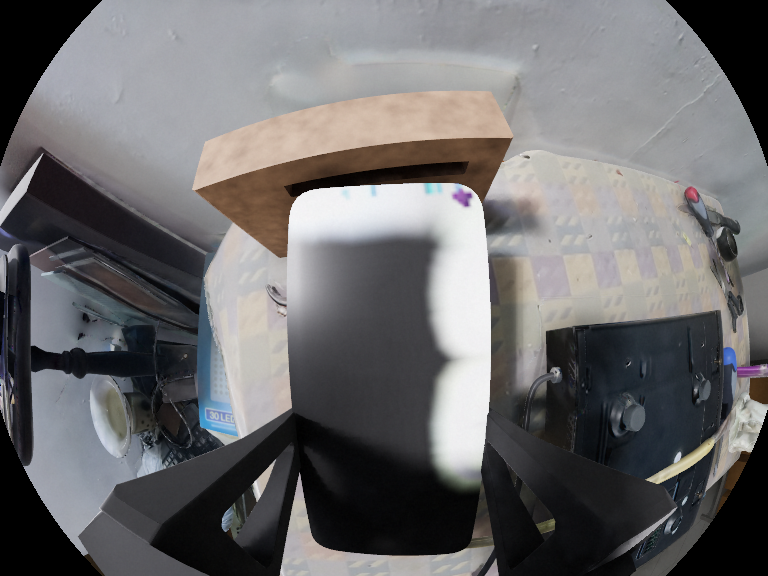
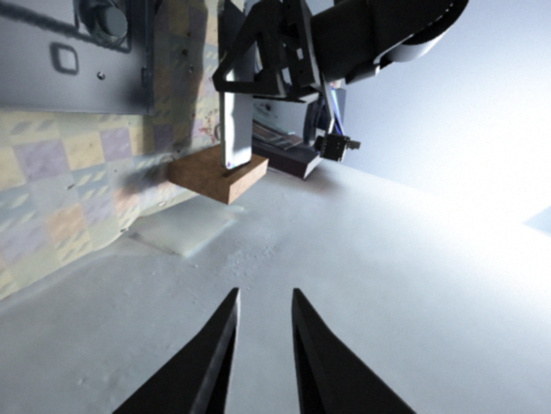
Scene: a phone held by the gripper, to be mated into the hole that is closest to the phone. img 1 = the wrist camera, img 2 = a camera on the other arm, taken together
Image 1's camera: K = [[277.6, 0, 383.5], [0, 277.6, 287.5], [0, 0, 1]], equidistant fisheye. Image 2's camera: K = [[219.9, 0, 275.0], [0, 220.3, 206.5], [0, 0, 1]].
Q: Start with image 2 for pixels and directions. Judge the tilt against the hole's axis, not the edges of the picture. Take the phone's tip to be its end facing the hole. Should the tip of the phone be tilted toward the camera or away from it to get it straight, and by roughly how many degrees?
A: Away from the camera, 9°
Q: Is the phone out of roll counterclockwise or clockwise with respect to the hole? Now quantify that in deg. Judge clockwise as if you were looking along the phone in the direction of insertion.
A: 0 degrees
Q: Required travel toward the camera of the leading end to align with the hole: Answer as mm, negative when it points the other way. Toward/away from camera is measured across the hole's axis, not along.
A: -3
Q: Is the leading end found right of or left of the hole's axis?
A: left
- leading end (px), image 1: (384, 187)
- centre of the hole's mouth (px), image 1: (375, 176)
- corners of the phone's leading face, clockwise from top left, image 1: (303, 189), (466, 182), (462, 190), (309, 197)
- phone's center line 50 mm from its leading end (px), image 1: (387, 327)
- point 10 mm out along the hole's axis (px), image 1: (378, 198)
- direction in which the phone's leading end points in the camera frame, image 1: [-0.02, -1.00, 0.06]
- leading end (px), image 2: (237, 164)
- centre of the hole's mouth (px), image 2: (237, 168)
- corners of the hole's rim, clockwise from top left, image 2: (220, 175), (246, 160), (251, 162), (226, 178)
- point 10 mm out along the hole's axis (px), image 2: (238, 161)
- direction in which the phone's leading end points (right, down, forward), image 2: [-0.08, 0.91, 0.41]
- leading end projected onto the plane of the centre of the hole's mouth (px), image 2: (236, 168)
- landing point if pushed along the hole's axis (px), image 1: (382, 174)
